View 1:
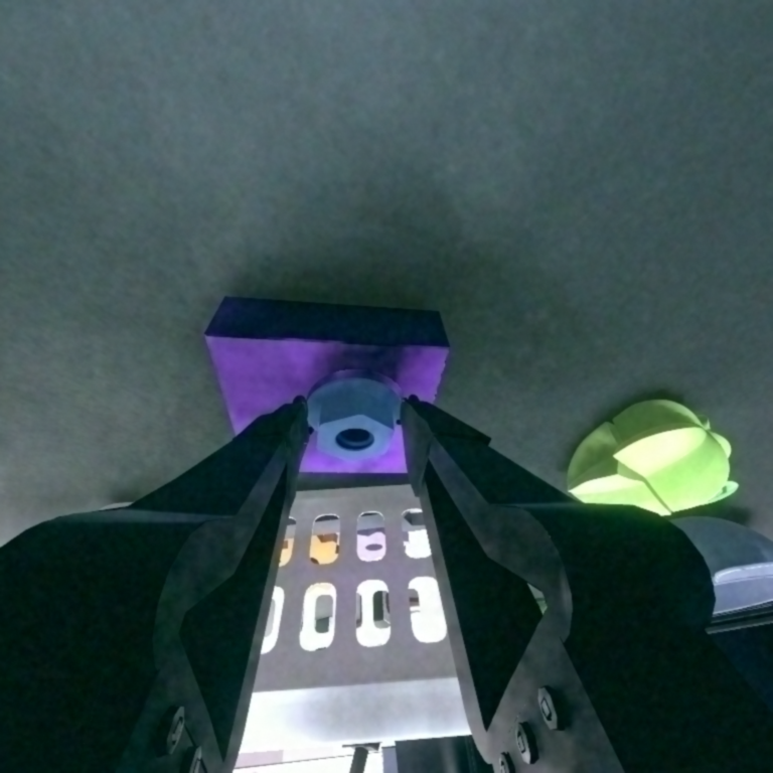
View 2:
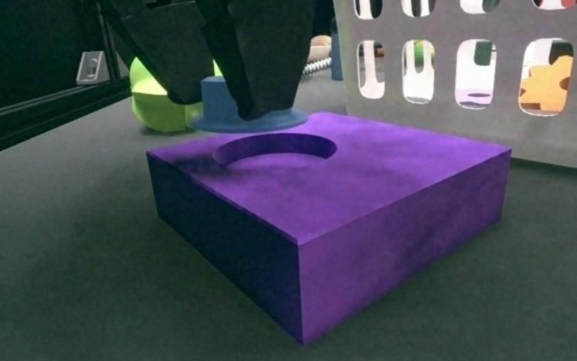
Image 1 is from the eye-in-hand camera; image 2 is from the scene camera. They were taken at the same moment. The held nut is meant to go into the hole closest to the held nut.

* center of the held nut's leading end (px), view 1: (354, 410)
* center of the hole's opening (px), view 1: (356, 406)
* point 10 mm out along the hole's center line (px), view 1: (356, 425)
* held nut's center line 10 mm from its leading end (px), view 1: (354, 434)
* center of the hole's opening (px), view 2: (275, 149)
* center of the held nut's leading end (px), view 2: (250, 121)
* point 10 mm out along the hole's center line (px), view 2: (273, 117)
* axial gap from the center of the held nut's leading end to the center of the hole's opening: 10.5 mm
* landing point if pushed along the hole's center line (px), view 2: (253, 156)
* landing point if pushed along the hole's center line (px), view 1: (355, 390)

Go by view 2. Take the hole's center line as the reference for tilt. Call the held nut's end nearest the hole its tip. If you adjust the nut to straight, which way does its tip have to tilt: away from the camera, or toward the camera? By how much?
Away from the camera, 2 degrees

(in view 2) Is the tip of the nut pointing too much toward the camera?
Yes

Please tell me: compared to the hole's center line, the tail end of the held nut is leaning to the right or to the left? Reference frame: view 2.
right

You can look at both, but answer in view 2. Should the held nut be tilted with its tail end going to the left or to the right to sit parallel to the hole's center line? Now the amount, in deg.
2 degrees left

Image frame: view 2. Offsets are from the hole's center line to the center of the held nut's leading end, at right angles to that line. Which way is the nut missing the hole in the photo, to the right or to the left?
It's missing it to the left.

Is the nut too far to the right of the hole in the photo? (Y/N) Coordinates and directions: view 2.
N

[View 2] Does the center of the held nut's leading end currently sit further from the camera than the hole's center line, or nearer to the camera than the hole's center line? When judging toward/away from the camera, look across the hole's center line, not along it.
nearer

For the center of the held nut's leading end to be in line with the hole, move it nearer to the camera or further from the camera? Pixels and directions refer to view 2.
further

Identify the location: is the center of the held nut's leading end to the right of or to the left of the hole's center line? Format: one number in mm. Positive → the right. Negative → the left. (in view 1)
-0.6
